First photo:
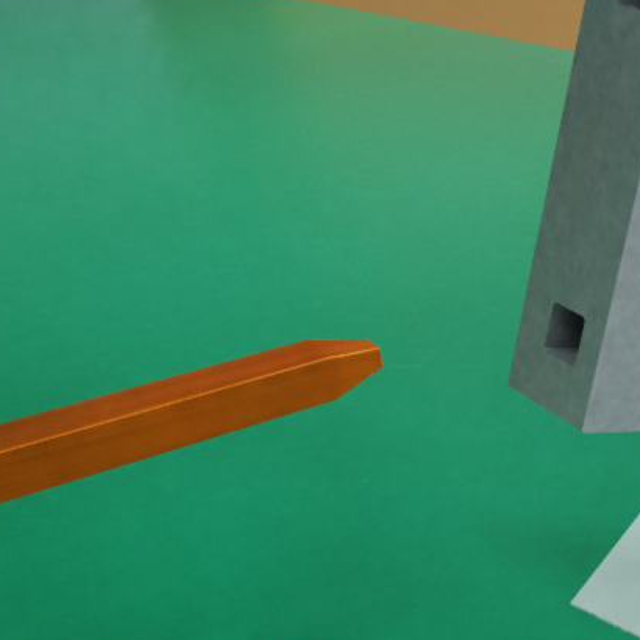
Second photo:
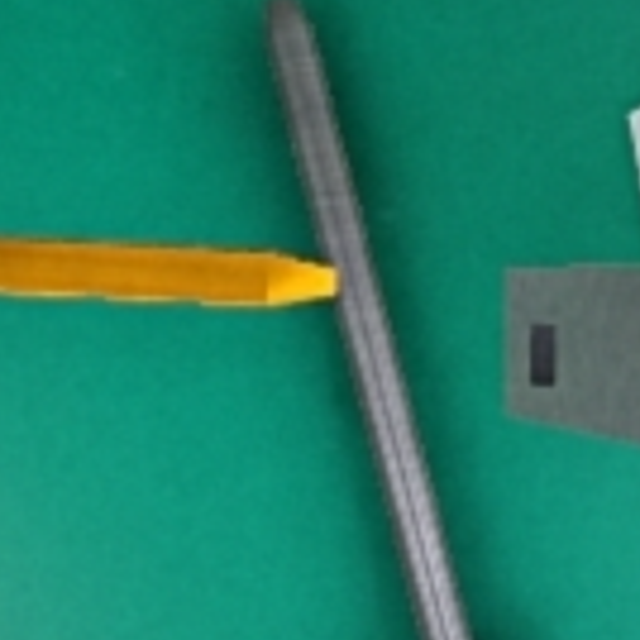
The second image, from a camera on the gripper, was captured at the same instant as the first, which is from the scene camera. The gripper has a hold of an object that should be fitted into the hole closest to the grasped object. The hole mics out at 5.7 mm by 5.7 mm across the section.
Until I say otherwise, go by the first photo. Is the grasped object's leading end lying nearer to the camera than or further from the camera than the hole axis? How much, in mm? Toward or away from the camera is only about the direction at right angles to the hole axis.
Further, 8.1 mm
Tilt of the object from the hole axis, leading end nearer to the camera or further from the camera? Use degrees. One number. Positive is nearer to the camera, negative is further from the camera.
+9
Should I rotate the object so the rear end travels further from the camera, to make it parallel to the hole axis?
No
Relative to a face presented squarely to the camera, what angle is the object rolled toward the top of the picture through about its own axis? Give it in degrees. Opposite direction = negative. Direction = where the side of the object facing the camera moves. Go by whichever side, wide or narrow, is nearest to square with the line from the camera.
-27
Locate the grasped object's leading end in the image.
(377, 353)
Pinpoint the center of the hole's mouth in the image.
(564, 334)
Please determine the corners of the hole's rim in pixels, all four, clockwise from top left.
(554, 301), (585, 318), (574, 368), (543, 350)
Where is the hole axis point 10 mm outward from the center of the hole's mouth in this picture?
(488, 331)
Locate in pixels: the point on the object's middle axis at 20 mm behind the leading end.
(178, 411)
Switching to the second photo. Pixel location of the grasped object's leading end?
(337, 281)
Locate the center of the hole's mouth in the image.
(543, 355)
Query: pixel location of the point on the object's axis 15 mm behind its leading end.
(170, 272)
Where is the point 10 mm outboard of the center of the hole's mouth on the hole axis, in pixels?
(441, 357)
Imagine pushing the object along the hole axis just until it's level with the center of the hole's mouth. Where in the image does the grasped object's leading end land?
(521, 280)
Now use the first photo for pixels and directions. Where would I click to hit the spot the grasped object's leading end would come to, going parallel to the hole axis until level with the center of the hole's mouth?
(519, 357)
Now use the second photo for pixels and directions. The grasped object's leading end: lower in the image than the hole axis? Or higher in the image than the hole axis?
Higher
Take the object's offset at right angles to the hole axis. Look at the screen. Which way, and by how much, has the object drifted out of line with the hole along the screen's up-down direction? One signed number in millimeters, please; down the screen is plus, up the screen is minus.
-7.0 mm
